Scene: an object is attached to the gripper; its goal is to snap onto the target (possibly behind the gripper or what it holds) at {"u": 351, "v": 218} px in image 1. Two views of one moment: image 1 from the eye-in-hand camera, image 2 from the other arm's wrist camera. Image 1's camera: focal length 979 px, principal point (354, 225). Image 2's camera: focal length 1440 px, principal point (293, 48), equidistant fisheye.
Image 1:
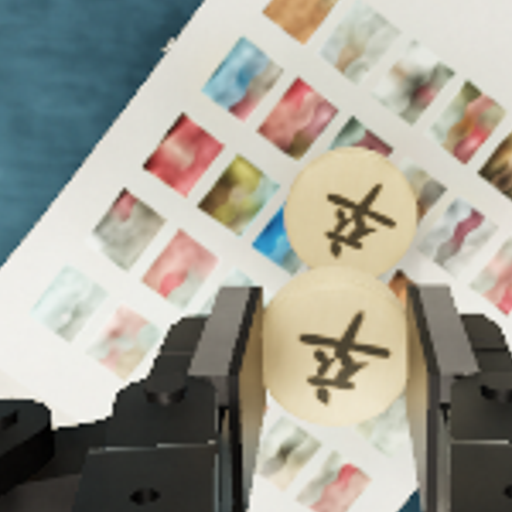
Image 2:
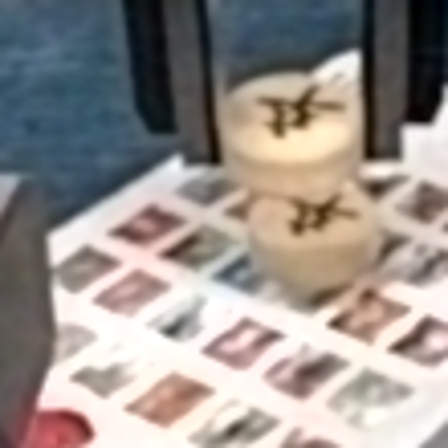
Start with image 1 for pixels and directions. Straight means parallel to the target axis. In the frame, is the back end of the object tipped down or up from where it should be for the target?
down
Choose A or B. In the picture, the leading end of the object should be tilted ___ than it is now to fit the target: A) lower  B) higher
A
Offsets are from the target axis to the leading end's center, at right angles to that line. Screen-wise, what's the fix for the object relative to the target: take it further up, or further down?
Take it further up on the screen.
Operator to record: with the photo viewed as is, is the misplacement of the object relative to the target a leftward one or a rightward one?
Leftward
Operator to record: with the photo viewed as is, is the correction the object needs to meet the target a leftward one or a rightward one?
Rightward
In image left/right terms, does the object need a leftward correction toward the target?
No
